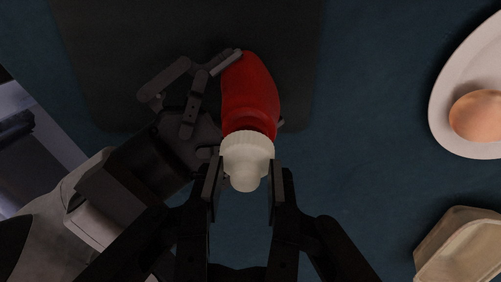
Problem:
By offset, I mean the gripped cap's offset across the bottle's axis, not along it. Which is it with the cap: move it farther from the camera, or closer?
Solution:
Move it closer to the camera, 2.1 mm.

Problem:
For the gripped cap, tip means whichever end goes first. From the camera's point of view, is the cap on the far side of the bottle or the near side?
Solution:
The far side

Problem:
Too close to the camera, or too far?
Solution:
Too far.

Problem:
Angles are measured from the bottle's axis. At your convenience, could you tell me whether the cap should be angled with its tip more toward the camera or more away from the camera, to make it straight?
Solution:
Away

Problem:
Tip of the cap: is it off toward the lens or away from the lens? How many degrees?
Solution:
Toward the lens, 14°
